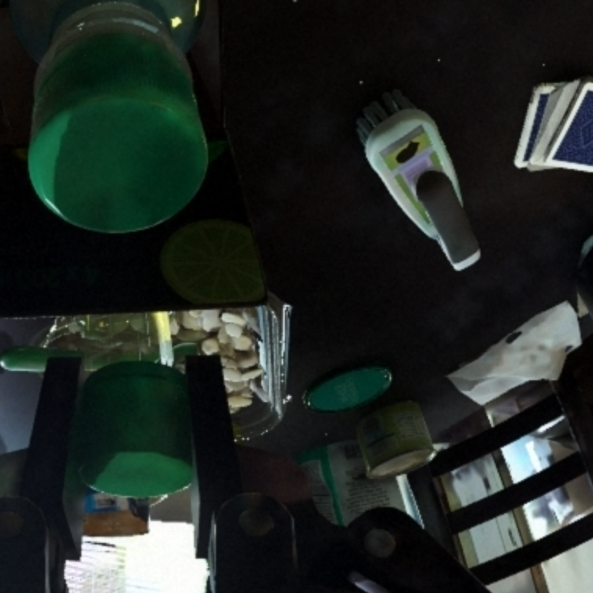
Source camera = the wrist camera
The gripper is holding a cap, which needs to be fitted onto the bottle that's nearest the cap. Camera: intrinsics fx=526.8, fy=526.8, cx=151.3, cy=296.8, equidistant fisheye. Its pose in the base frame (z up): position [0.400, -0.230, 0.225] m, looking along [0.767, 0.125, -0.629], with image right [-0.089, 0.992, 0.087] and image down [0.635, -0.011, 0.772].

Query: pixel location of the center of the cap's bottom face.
[138, 393]
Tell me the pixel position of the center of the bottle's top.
[128, 368]
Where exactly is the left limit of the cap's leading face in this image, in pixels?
[82, 393]
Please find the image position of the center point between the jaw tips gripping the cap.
[137, 388]
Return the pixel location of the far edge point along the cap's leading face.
[140, 422]
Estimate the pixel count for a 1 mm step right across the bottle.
4.6
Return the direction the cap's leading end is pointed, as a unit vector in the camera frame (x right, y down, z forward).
[0.00, -0.72, 0.70]
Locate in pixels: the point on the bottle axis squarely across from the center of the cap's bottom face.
[129, 388]
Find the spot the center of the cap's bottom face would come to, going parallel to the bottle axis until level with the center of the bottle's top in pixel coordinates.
[136, 374]
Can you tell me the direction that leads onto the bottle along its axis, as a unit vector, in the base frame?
[0.00, 0.00, -1.00]
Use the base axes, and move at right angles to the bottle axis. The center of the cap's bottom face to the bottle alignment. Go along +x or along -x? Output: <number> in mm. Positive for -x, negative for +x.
2.5
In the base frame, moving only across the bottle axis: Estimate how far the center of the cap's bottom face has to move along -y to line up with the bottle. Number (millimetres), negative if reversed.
2.0
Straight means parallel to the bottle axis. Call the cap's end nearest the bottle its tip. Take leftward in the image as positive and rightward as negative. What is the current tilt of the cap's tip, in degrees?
-5°
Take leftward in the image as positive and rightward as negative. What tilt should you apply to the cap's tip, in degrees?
5°
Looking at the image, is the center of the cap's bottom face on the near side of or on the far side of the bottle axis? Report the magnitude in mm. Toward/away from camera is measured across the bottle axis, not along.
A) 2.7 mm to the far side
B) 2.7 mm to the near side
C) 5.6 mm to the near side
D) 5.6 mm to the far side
A
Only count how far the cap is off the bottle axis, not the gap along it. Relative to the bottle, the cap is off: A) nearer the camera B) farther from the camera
B
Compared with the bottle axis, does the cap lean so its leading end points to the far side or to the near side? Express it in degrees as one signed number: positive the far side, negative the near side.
5
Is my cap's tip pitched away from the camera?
Yes.
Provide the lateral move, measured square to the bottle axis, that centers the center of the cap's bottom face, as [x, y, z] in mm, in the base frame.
[-2.5, -2.0, 0.0]
